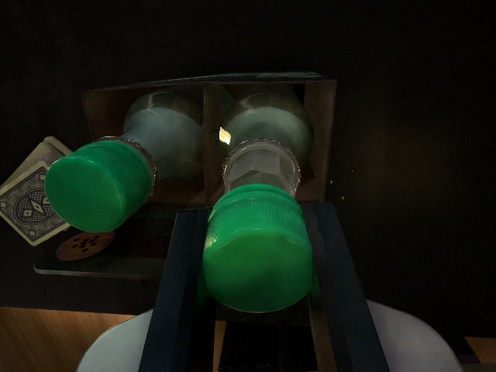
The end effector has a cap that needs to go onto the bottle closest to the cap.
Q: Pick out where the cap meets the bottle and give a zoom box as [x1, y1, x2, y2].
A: [170, 130, 350, 310]
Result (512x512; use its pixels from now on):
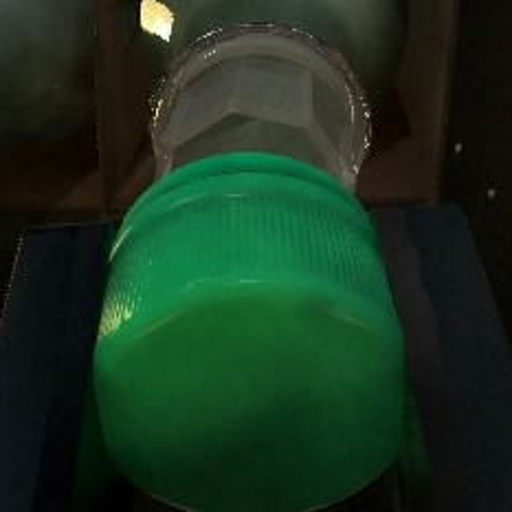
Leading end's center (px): (245, 267)
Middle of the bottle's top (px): (250, 196)
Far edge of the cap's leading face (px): (232, 366)
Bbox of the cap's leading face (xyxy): [113, 151, 378, 365]
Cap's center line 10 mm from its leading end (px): (249, 341)
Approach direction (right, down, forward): [0.09, -0.41, 0.91]
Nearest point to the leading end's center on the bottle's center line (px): (246, 228)
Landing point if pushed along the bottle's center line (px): (249, 233)

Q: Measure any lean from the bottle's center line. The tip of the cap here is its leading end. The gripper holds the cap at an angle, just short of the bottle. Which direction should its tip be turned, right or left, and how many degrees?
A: Right, 6 degrees

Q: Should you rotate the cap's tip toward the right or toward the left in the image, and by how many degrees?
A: Toward the right, 6°

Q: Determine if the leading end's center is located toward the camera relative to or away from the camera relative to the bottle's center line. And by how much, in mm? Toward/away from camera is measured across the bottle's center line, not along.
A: 4 mm away

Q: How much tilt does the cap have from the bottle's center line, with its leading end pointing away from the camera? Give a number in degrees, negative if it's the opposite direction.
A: -4

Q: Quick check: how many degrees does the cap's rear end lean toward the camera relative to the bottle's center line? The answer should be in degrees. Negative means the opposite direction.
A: -4
